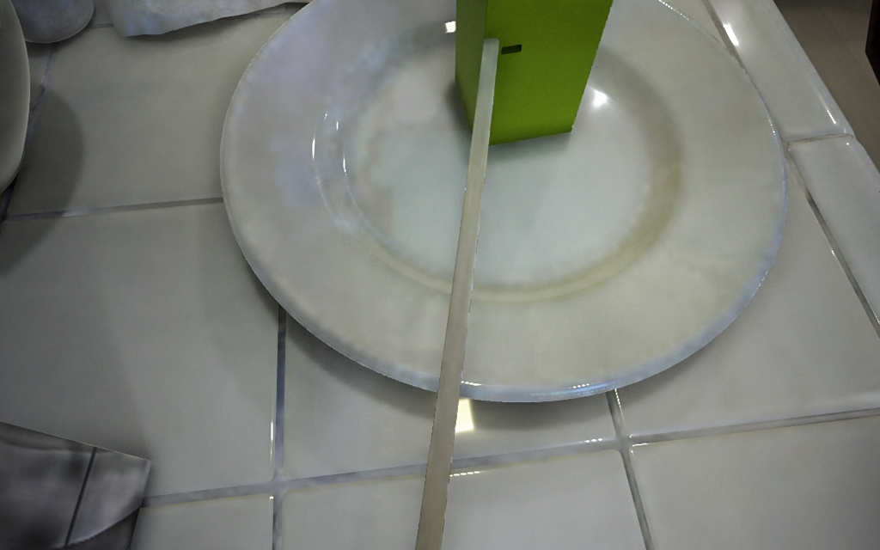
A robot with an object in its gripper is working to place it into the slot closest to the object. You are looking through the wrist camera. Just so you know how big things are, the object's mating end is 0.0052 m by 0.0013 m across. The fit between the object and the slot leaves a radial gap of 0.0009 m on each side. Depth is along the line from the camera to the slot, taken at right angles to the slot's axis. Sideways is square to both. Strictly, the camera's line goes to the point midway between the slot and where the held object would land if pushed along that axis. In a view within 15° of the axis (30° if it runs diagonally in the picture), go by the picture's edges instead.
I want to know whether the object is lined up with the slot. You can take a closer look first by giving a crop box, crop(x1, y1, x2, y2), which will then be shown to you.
crop(450, 0, 560, 110)
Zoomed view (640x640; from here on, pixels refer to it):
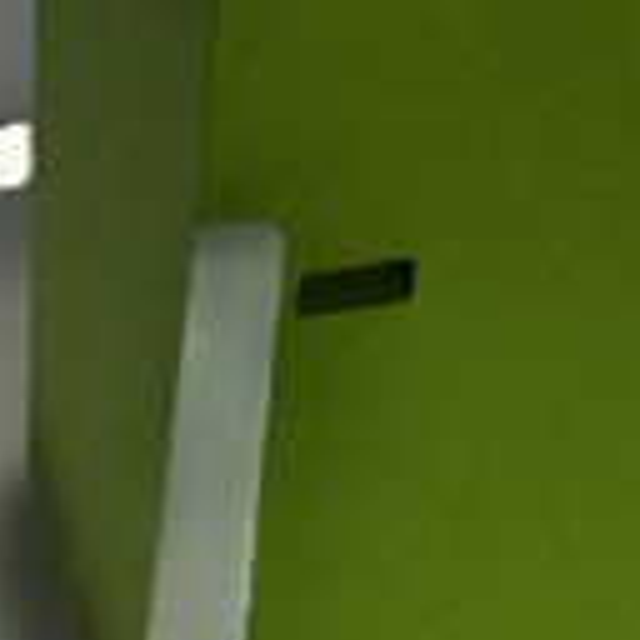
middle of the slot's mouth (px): [356, 288]
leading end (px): [240, 232]
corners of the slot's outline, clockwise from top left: [299, 275], [418, 256], [411, 301], [293, 319]
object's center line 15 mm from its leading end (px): [215, 428]
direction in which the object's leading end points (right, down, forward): [0.13, -0.89, 0.44]
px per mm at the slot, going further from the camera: 13.5
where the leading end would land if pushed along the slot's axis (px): [235, 216]
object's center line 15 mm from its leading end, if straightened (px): [311, 428]
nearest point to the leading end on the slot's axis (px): [362, 304]

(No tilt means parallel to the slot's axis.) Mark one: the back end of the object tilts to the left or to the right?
left

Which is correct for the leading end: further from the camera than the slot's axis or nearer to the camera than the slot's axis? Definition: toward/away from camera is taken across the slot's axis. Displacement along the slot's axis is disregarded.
nearer

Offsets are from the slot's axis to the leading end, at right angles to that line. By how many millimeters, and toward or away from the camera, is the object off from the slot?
8.4 mm toward the camera.

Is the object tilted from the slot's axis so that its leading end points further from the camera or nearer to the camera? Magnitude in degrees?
8 degrees further
